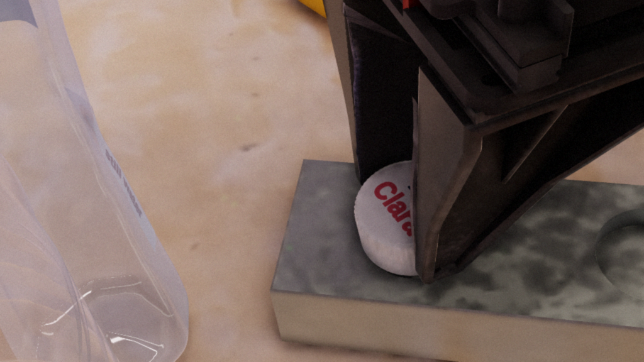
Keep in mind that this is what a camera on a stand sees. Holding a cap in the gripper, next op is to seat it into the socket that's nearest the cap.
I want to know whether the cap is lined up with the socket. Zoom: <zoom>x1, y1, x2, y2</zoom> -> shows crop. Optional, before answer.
<zoom>320, 140, 510, 330</zoom>
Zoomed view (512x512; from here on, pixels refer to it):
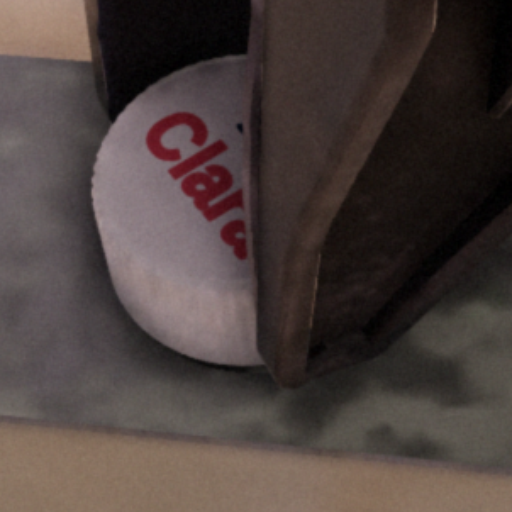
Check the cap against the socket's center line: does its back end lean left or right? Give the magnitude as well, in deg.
left, 6 deg
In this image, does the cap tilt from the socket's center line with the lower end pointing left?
no
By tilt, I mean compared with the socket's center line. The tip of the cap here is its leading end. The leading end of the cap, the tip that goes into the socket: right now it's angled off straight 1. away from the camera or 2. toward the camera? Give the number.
1
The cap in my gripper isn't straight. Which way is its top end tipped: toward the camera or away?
Toward the camera.
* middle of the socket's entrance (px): (257, 248)
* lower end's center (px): (253, 239)
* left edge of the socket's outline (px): (108, 252)
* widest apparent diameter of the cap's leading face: 295 px
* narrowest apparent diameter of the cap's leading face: 240 px
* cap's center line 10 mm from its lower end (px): (241, 183)
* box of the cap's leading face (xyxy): [108, 122, 400, 365]
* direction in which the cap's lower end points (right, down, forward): [0.19, 0.60, 0.77]
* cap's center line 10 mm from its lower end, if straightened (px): (251, 180)
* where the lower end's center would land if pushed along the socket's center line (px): (253, 249)
